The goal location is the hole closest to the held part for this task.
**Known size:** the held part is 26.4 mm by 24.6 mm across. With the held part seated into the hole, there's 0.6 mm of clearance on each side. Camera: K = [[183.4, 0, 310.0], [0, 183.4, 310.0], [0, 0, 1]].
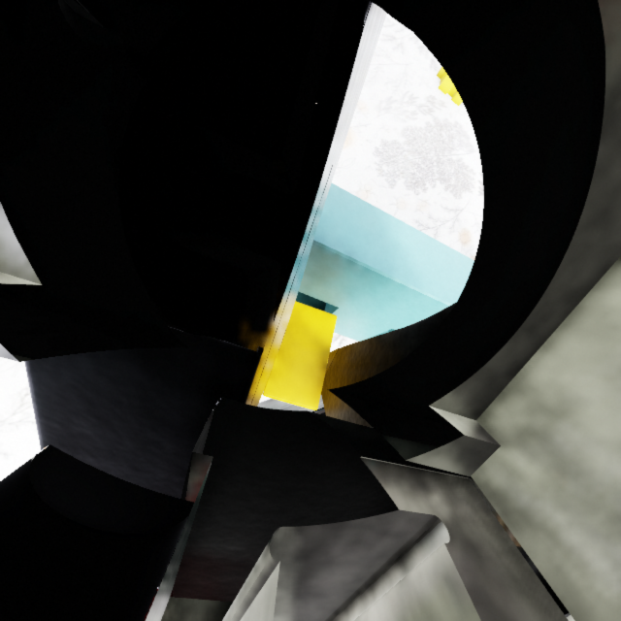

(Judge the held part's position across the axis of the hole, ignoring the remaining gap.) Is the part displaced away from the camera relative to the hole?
Yes

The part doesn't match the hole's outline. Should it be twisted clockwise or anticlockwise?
clockwise

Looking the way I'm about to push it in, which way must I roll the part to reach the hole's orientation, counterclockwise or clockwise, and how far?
Clockwise, 4°.

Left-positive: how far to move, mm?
2 mm

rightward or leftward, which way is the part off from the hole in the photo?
rightward

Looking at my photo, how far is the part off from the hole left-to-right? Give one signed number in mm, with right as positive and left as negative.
+2 mm
